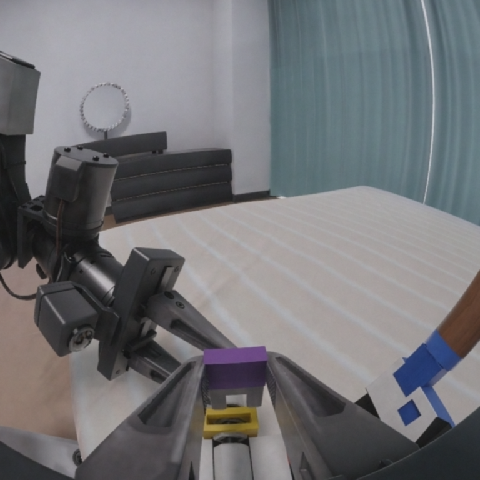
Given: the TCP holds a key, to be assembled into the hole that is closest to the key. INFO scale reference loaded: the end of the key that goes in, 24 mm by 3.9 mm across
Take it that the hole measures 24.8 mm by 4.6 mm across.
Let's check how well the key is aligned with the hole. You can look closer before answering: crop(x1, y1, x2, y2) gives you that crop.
crop(200, 350, 310, 460)
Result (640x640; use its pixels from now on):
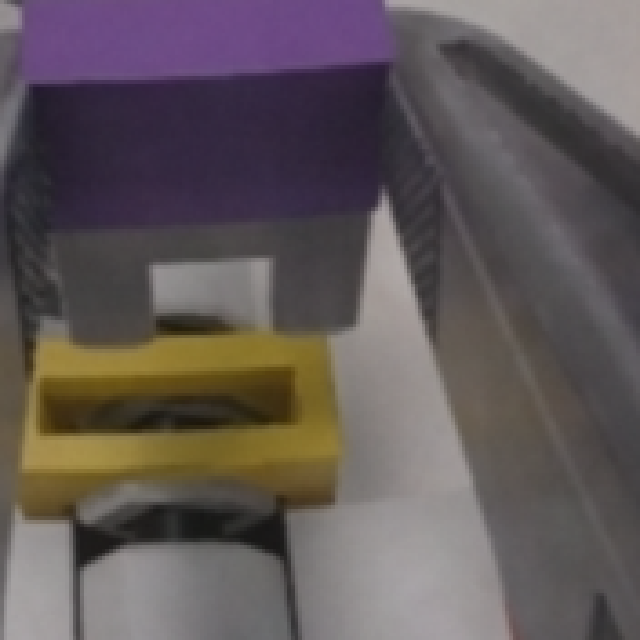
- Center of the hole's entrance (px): (167, 403)
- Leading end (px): (213, 336)
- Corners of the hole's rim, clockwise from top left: (38, 378), (294, 366), (301, 422), (38, 434)
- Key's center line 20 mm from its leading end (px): (210, 216)
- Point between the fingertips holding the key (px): (206, 91)
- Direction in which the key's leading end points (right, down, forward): [0.00, 0.94, 0.35]
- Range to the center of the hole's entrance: 14.3 cm
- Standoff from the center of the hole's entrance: 17.8 mm
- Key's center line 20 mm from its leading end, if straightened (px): (209, 233)
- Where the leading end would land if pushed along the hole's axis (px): (216, 406)
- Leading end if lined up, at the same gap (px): (159, 333)

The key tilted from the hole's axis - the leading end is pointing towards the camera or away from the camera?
Towards

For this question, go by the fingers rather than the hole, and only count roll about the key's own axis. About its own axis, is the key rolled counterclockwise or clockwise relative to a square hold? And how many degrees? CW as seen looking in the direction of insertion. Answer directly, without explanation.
1° counterclockwise

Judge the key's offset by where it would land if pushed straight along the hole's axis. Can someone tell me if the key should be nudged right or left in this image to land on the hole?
It should be nudged left.

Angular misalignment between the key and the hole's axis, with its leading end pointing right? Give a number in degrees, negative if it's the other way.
0

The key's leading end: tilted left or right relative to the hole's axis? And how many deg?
0°
